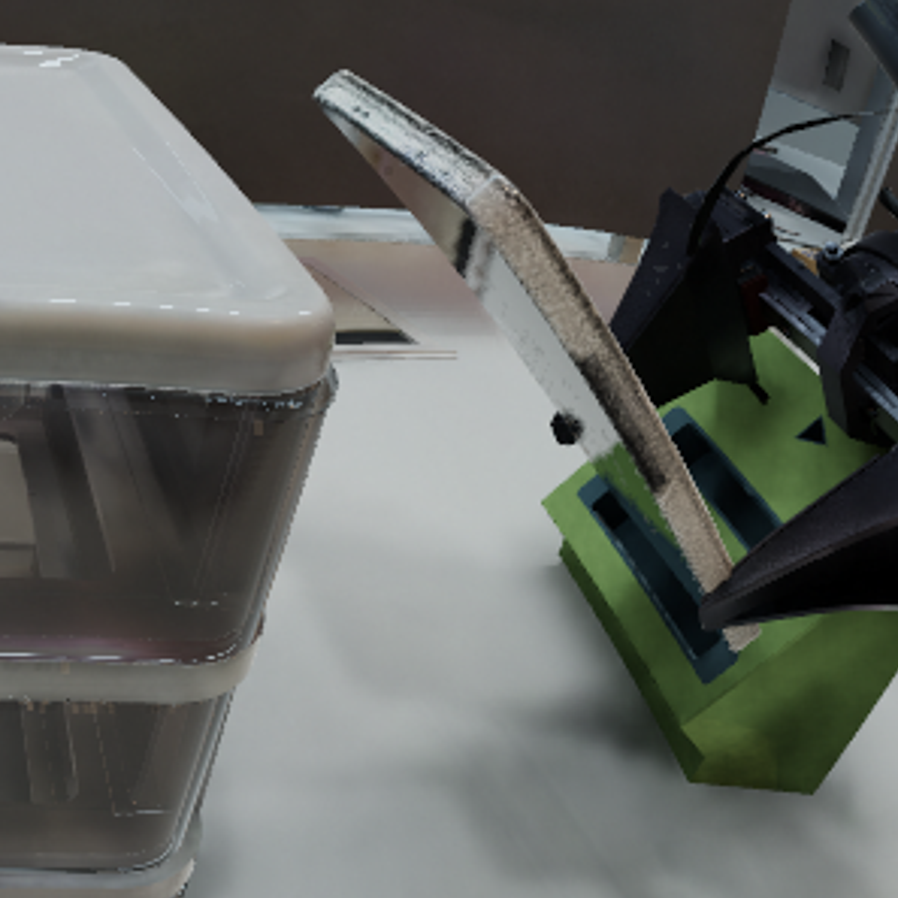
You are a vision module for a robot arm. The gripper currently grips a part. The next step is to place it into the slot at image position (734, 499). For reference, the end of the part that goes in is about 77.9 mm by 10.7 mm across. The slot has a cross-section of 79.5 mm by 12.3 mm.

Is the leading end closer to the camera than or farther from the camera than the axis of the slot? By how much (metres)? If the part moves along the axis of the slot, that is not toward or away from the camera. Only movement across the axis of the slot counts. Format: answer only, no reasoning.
0.0256 m closer

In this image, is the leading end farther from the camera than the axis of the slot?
no

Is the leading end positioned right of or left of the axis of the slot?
left

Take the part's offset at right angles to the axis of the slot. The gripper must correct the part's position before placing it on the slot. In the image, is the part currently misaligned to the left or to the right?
To the left

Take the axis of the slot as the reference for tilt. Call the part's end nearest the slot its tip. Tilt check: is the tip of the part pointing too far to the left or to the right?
left

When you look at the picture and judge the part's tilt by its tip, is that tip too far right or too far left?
The tip is too far left.

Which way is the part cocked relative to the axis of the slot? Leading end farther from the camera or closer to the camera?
farther

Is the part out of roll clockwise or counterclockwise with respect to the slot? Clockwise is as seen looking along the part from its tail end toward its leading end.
counterclockwise
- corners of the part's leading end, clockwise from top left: (609, 491), (634, 473), (761, 634), (733, 654)
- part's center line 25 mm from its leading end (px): (656, 508)
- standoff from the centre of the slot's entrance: 0.0218 m
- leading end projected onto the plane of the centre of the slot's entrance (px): (712, 597)
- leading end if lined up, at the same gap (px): (704, 457)
